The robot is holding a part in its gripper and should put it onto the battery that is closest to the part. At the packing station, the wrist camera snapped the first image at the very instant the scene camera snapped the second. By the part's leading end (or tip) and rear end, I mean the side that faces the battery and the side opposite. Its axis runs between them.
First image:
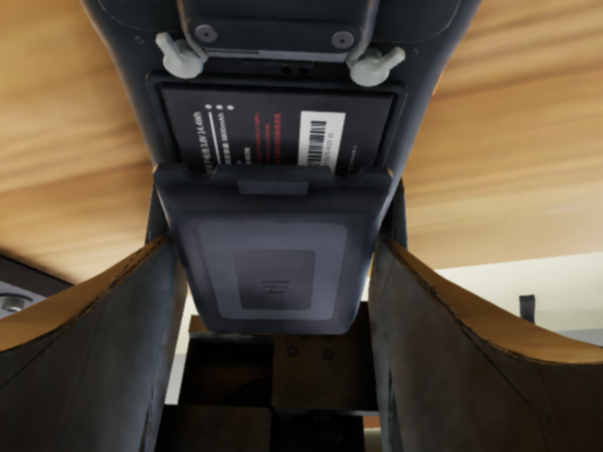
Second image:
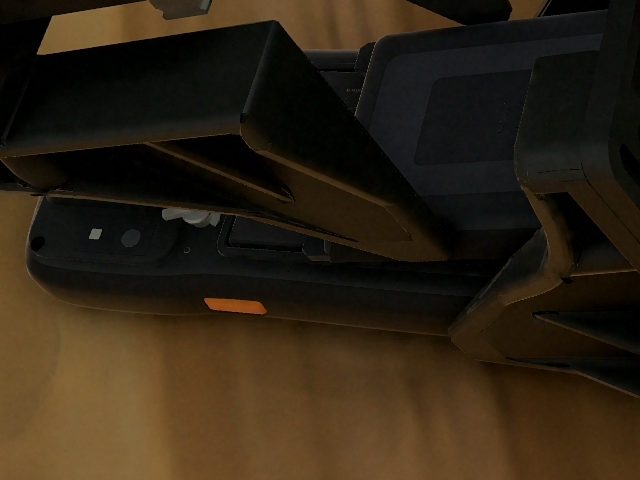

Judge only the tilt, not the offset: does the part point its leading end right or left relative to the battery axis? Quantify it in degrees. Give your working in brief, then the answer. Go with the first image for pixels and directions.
Leading end at (276, 258)
10 mm back along its center line: (275, 286)
If it were straight, that would be at (275, 288)
The difference has a component of 0.2 px right
At about 3.24 px/mm, that's 0.2 / 3.24 = 0.1 mm
Its rear end leans asin(0.1 / 10) = 1° that way, so its leading end points left
Answer: 1 deg left
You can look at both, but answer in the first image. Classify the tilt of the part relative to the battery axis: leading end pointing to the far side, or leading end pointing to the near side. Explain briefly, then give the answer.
Leading end at (276, 258)
10 mm back along its center line: (275, 286)
If it were straight, that would be at (275, 288)
The difference has a component of 1.7 px to the near side
At about 1.02 px/mm, that's 1.7 / 1.02 = 1.7 mm
Its rear end leans asin(1.7 / 10) = 10° that way, so its leading end points to the far side
Answer: Far side
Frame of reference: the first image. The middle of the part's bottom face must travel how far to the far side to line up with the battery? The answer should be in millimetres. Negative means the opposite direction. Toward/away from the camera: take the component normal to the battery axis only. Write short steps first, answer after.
The first image: leading end at (276, 258), battery at (278, 183)
The second image: leading end at (519, 138), battery at (399, 157)
Let g be the gap along the axis, d the offset away from the first image's camera, and s the offset to the right in the first image
s ≈ 0.3 mm
In the first image it looks 23.9 mm out along the axis: 0.87 g + 0.5 d = 23.9
In the second image it looks 25.0 mm across the axis (right is positive): 0.82 d + 0.57 s = 25.0
Solving: g = 10.1 mm, d = 30.3 mm
Answer: -30.3
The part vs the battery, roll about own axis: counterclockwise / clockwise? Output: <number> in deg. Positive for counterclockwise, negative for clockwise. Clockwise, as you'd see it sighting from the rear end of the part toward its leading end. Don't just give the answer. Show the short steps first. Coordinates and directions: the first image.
Across its leading end, its midline runs from (181, 257) to (370, 259)
Matched to the battery, that would run from (181, 255) to (369, 260)
So it's rolled about 1° counterclockwise
Answer: 1
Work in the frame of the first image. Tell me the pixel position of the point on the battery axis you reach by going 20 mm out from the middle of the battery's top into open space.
(275, 250)
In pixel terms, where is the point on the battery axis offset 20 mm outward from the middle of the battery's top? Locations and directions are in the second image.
(376, 106)
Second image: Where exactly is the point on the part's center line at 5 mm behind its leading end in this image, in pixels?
(511, 125)
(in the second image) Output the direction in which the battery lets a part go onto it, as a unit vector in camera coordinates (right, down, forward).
[0.30, 0.51, 0.81]
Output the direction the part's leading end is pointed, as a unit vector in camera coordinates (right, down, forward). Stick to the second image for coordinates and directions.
[0.44, 0.52, 0.73]
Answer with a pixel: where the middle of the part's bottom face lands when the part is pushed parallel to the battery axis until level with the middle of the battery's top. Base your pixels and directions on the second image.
(528, 165)
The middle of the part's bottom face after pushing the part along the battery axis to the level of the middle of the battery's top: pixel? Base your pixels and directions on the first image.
(277, 229)
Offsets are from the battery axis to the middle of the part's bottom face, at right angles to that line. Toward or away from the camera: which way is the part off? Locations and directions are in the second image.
Toward the camera
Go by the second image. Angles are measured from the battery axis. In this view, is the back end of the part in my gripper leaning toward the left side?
Yes
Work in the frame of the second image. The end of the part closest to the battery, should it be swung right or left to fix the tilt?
It should be swung left.
